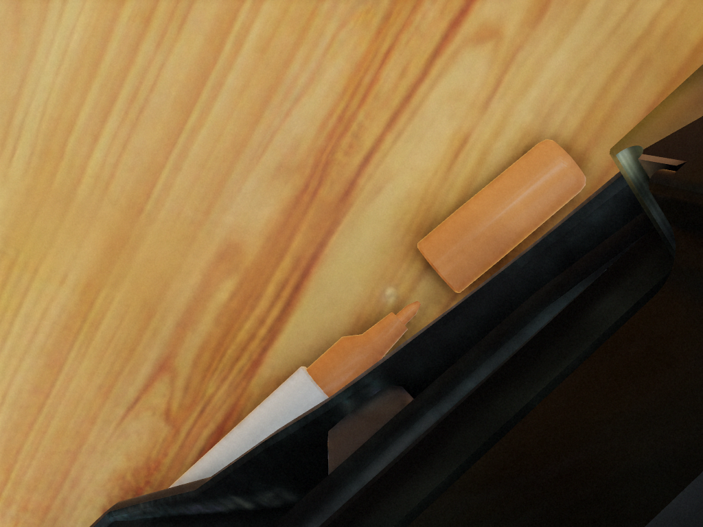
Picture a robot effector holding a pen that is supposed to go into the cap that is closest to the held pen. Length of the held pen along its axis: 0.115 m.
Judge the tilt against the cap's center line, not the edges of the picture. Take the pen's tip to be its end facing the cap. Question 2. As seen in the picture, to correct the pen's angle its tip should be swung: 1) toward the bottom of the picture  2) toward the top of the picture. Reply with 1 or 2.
1
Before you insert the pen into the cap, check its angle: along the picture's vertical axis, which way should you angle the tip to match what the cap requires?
Down
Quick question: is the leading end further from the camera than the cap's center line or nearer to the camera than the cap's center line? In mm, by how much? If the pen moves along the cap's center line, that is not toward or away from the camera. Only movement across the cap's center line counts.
Unclear from this view: probably between 9.0 mm nearer and 3.0 mm further. A closer look or another angle would help.
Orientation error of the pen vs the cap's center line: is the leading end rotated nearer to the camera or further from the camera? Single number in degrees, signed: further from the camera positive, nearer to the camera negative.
+12
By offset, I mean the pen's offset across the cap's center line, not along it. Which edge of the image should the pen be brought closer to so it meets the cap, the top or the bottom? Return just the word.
top
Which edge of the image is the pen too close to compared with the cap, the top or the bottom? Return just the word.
bottom
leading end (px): (419, 302)
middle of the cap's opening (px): (437, 269)
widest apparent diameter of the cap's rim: 57 px
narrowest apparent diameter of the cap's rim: 4 px
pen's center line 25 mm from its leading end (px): (320, 393)
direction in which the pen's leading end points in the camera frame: [0.74, -0.67, 0.07]
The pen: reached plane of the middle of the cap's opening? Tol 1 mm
no
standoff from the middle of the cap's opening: 6.5 mm
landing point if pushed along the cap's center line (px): (445, 280)
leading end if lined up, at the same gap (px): (411, 291)
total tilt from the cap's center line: 13°
